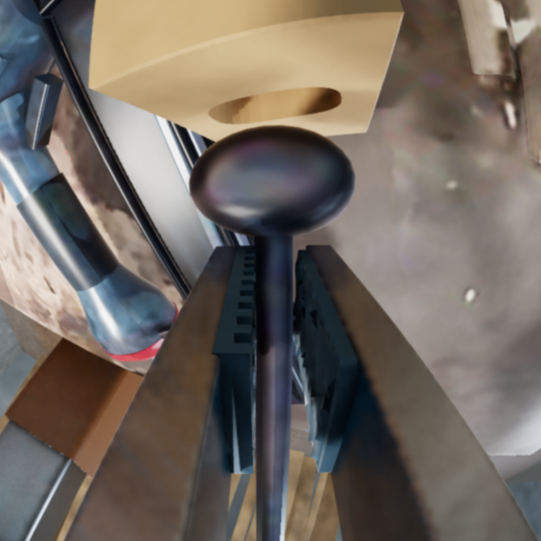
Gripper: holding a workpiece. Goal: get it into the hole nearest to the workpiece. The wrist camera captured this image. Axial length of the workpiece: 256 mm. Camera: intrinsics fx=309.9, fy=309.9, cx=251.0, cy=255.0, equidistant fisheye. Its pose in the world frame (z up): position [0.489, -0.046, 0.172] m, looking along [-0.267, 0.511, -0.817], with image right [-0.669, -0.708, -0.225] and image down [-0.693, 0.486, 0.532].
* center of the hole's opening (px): (275, 107)
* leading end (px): (269, 133)
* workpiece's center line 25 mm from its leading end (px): (271, 234)
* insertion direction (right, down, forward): [-0.10, -0.99, -0.13]
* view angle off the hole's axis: 71°
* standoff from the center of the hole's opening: 12.5 mm
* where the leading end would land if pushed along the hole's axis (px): (264, 88)
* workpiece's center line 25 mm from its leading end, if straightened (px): (280, 233)
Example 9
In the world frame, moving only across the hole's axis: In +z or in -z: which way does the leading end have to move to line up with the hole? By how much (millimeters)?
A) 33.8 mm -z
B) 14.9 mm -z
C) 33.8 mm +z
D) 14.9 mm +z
B
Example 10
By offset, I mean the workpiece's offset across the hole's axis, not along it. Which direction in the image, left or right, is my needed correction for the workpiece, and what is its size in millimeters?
Right, 2.3 mm
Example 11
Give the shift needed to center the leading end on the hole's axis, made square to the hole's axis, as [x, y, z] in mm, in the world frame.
[-5.1, 4.0, -14.9]
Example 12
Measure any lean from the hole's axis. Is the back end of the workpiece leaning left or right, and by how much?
Left, 4°
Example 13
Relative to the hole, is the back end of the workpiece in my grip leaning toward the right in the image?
No
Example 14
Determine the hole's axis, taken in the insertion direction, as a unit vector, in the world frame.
[0.79, -0.47, -0.39]
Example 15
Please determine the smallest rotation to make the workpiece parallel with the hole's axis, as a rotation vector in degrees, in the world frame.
[-4, -9, 2]
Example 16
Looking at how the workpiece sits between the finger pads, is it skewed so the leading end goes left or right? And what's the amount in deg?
0°
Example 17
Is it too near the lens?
Yes
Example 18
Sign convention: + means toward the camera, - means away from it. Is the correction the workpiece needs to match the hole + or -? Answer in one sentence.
The correction is -.
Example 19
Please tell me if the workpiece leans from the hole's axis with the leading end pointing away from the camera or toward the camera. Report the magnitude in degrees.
away, 9°
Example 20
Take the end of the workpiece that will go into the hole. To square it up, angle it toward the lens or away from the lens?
Toward the lens
